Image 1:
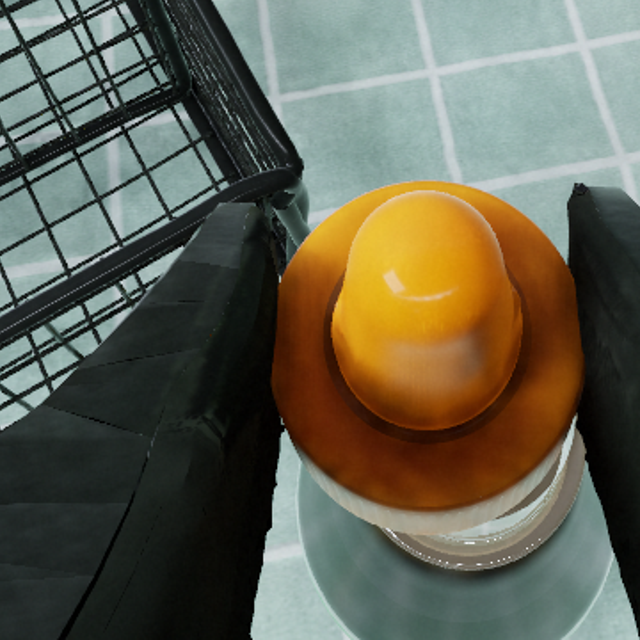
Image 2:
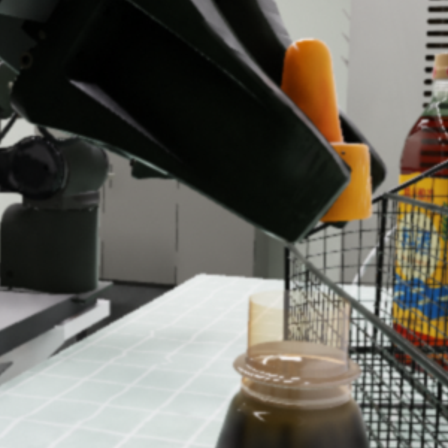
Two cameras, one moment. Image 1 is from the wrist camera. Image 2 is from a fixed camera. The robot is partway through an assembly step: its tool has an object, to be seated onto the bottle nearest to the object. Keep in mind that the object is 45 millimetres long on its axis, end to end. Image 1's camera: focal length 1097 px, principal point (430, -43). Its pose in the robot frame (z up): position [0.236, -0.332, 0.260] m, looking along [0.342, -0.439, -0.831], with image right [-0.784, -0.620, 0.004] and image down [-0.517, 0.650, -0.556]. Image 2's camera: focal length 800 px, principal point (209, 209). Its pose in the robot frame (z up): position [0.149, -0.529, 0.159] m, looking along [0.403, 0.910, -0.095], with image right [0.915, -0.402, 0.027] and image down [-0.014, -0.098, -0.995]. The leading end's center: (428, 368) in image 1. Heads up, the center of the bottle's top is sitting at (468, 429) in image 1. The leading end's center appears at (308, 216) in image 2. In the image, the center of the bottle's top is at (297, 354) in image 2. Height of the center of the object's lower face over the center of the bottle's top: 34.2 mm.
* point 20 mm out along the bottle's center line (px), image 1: (473, 395)
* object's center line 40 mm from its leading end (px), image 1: (425, 266)
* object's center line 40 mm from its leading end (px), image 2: (308, 57)
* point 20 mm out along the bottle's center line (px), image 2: (300, 275)
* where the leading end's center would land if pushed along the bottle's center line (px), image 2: (303, 348)
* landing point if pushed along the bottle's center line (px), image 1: (427, 432)
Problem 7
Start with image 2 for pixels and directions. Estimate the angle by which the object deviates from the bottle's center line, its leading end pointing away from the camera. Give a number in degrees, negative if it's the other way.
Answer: -1
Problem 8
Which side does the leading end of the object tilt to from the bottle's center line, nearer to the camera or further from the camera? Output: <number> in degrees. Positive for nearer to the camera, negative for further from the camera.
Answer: 1
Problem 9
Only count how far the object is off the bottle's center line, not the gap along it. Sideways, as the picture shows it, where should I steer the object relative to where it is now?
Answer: Further left
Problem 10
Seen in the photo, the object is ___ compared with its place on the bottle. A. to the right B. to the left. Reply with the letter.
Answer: A
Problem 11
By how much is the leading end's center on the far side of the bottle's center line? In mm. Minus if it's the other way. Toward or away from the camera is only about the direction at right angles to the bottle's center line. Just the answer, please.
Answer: 5.1
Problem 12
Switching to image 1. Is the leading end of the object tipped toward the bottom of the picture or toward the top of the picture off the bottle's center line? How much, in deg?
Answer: up, 3°
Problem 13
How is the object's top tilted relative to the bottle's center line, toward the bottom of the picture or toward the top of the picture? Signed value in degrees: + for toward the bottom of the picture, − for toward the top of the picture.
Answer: 3
